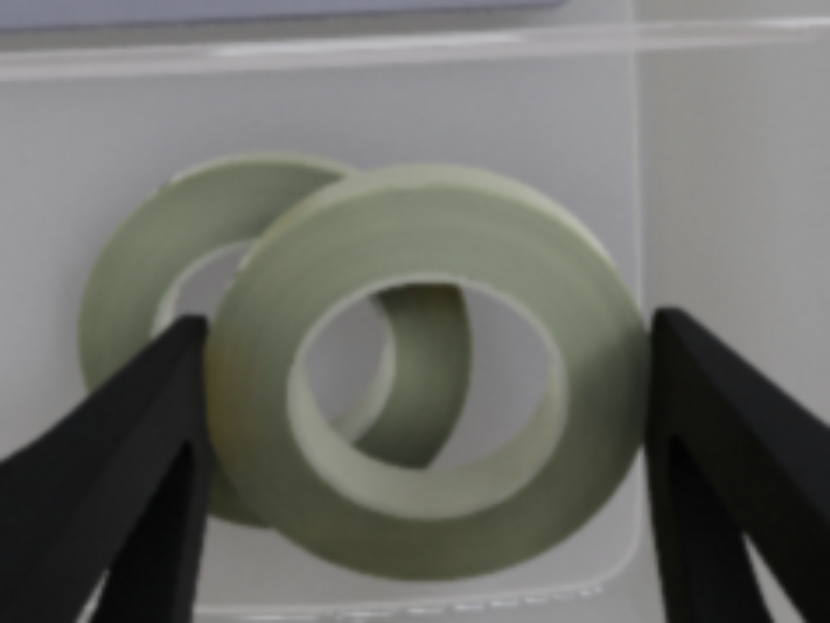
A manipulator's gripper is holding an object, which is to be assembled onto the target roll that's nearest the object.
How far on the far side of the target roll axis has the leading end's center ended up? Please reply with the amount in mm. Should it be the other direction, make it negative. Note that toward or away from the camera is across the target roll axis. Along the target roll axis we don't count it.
-1.4
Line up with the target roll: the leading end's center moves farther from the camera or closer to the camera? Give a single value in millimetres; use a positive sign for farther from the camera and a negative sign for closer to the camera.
1.4
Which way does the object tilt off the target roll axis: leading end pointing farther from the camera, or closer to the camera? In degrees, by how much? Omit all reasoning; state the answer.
closer, 5 deg
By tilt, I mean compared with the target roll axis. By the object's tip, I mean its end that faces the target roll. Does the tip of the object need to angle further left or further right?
Further left
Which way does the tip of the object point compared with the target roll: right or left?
Right
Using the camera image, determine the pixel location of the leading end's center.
(427, 366)
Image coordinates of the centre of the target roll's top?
(272, 356)
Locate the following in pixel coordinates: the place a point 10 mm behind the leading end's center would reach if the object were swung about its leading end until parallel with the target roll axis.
(433, 395)
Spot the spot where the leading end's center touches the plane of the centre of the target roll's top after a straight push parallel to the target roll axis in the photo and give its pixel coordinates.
(423, 349)
